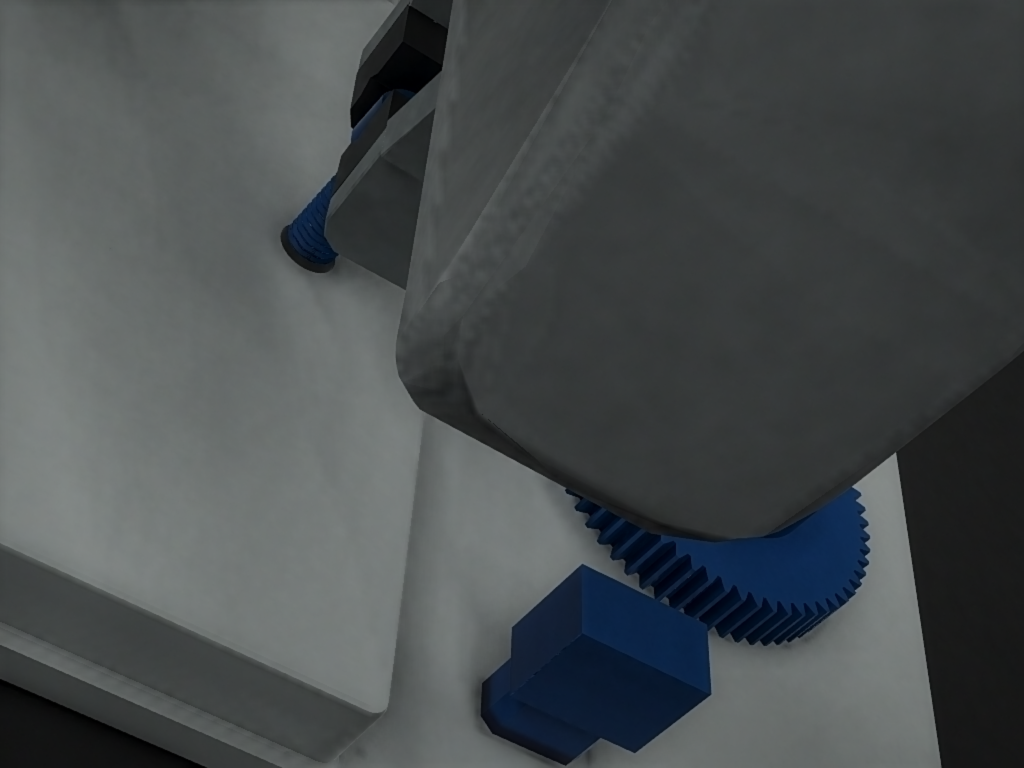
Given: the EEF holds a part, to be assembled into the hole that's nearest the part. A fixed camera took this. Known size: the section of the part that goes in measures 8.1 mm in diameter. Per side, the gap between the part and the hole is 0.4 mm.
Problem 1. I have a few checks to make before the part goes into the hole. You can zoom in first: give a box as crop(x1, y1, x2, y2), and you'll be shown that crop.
crop(260, 200, 360, 300)
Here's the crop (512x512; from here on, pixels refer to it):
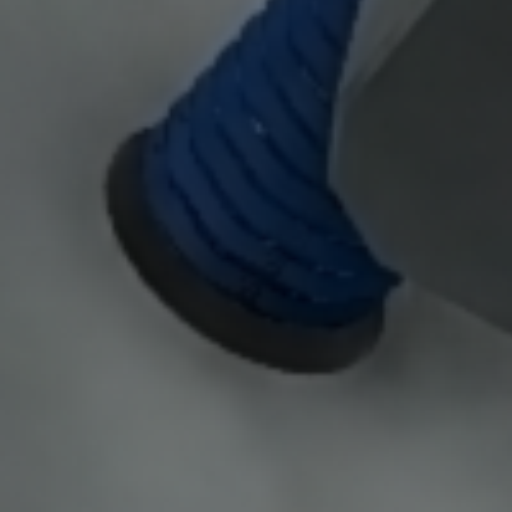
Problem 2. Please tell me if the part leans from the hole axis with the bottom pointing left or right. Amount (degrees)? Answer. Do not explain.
3° left
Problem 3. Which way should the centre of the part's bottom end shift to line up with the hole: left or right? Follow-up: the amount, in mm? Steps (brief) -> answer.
Bottom at (261, 222), hole at (247, 246)
Gap along the axis ≈ 0.9 mm
Pushed straight in, it lands at (244, 242)
Its miss has a component of 4.6 px left
Scale that way ≈ 35.17 px/mm
Offset = 4.6 / 35.17 = 0.1 mm
=> 0.1 mm right
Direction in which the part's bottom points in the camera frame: [-0.59, 0.54, 0.60]
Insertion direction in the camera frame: [-0.57, 0.59, 0.57]
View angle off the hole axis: 54°
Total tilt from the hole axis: 4°
